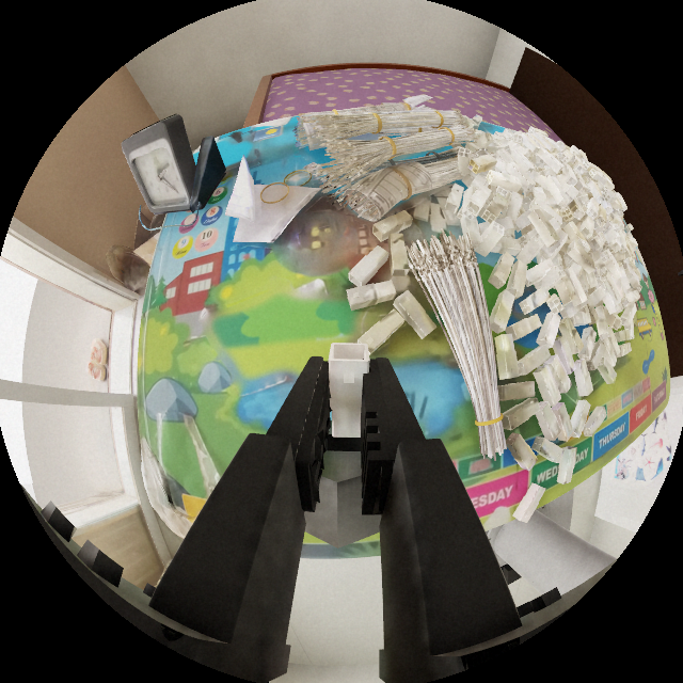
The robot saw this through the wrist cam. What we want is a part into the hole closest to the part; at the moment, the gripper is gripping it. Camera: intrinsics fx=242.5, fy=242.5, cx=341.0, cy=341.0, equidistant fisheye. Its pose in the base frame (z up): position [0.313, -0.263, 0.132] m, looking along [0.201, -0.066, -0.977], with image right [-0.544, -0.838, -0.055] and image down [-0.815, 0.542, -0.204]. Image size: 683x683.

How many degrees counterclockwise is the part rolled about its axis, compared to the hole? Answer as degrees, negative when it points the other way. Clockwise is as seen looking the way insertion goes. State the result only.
1
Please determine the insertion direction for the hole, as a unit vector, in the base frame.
[-0.80, 0.54, -0.25]
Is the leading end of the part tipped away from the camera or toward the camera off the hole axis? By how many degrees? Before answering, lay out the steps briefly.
If it were straight, the part would be seen about 67° from end-on
It's seen about 45° from end-on
Its tail end leans 67 - 45 = 22° toward the camera, so its leading end points away from the camera
Answer: away, 22°
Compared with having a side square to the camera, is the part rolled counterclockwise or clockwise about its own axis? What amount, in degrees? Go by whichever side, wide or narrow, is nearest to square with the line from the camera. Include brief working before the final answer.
Across its leading end, its midline runs from (333, 426) to (361, 427)
Square to the camera, that would run from (333, 426) to (361, 427)
So it's rolled about 0°
Answer: 0°
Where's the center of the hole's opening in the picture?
(342, 442)
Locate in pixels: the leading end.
(347, 426)
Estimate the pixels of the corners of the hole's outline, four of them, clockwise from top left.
(325, 433), (361, 434), (362, 451), (320, 450)
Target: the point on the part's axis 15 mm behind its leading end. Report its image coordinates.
(348, 387)
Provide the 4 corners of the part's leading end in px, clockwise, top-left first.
(333, 417), (361, 417), (362, 437), (332, 436)
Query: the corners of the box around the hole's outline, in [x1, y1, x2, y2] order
[320, 433, 362, 451]
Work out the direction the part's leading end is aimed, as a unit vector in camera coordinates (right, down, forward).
[0.00, 0.91, 0.42]
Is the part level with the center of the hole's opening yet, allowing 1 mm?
no
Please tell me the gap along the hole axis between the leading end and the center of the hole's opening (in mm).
5.4 mm
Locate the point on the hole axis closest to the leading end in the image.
(342, 426)
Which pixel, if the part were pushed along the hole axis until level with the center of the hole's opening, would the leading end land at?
(347, 442)
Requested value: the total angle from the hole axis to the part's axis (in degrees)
22°
